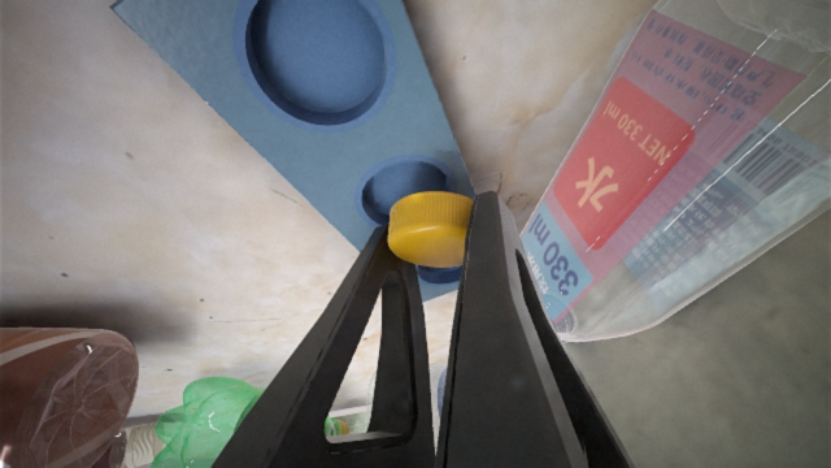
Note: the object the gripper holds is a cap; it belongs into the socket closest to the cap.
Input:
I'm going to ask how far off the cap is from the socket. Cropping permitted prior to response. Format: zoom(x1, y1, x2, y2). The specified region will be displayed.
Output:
zoom(280, 60, 490, 270)
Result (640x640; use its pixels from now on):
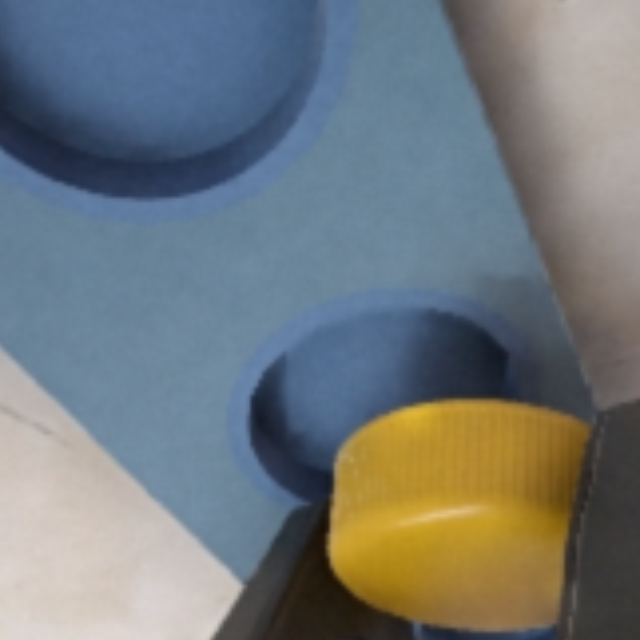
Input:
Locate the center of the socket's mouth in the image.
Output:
[386, 420]
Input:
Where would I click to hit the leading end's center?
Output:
[482, 481]
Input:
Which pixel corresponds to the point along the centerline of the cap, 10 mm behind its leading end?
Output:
[477, 571]
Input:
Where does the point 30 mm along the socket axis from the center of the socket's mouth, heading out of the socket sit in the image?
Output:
[435, 632]
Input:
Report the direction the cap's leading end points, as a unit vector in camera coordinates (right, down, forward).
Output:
[0.08, -0.89, 0.44]
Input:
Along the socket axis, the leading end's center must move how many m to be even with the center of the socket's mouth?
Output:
0.0158 m
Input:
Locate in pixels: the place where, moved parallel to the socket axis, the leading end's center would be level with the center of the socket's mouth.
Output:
[451, 380]
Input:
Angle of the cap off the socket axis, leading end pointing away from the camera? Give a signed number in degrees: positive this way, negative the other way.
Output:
-12
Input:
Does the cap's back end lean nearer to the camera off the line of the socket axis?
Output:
No
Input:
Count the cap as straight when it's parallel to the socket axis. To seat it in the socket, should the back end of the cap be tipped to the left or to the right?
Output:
right
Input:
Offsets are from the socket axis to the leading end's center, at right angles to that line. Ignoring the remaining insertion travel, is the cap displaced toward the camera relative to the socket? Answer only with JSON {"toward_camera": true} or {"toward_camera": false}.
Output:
{"toward_camera": true}
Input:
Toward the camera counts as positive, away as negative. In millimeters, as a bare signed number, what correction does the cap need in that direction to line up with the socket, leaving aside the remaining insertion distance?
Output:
-3.2
